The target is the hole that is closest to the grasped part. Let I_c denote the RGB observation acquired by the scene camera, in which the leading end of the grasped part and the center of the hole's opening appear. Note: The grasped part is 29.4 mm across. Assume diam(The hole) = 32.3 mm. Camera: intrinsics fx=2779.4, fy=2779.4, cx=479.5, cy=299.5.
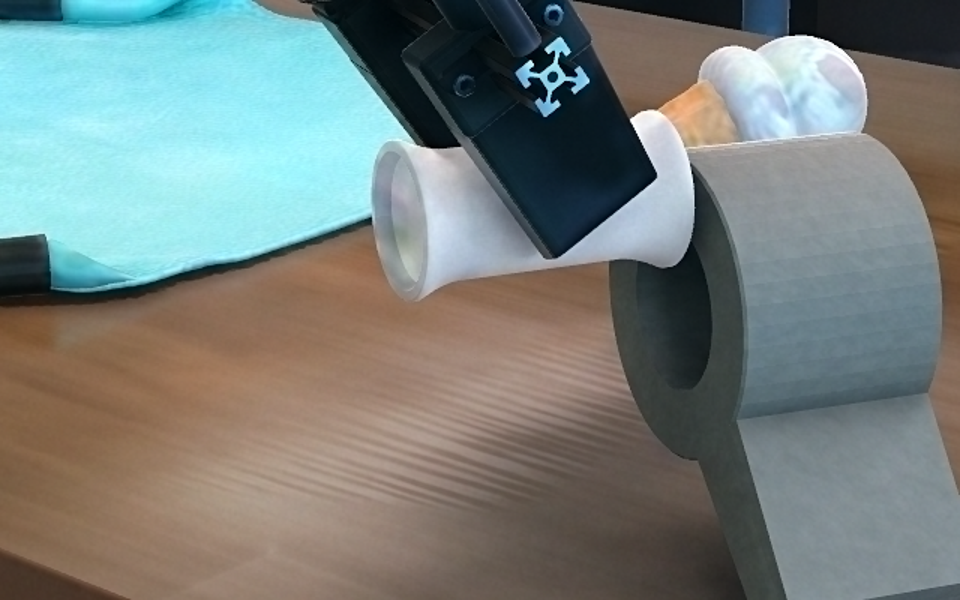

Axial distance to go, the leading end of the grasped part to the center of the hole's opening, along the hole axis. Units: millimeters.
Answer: 1.5 mm
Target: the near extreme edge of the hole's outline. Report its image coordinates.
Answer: (710, 303)
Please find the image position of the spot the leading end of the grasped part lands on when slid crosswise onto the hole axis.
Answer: (666, 307)
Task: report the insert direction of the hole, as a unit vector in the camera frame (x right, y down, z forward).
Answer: [0.93, -0.11, 0.36]
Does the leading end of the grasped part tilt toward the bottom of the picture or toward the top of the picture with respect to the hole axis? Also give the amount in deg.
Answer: 1° up
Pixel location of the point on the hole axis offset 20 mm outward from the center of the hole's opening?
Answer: (575, 318)
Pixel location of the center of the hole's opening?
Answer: (673, 306)
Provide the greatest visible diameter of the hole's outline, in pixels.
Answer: 172
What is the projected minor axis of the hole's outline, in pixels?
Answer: 73
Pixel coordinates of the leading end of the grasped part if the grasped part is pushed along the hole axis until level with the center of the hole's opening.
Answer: (667, 187)
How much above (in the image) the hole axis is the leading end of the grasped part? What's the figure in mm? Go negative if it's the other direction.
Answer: +22.1
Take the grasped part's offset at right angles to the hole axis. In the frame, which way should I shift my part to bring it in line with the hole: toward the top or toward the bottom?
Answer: bottom
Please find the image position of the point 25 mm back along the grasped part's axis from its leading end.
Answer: (537, 204)
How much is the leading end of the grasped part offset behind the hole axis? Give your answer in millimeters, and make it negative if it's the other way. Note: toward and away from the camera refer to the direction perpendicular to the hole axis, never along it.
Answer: -3.7
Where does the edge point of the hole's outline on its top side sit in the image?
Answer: (663, 220)
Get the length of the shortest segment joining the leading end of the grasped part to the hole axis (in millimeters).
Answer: 22.4
